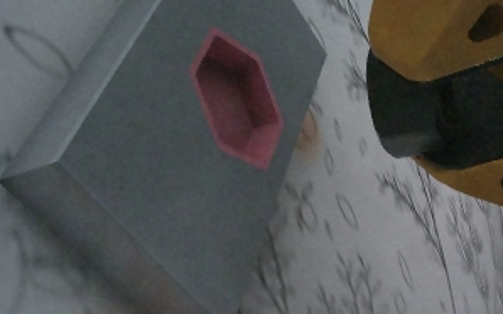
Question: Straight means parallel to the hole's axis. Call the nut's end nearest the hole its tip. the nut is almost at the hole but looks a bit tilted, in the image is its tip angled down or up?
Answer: its tip is angled up.

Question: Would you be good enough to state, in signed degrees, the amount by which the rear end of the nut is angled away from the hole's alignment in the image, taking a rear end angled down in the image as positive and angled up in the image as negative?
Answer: +9°

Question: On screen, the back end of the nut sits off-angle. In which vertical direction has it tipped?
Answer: Down

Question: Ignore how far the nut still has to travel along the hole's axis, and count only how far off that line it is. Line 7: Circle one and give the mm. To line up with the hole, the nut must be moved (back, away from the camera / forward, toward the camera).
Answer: Back, away from the camera, 14 mm

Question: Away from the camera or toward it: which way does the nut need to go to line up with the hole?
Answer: away

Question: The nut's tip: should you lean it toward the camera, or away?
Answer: away

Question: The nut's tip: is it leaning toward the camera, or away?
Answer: toward

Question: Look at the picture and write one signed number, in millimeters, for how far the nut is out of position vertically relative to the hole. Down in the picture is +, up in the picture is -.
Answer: +7 mm
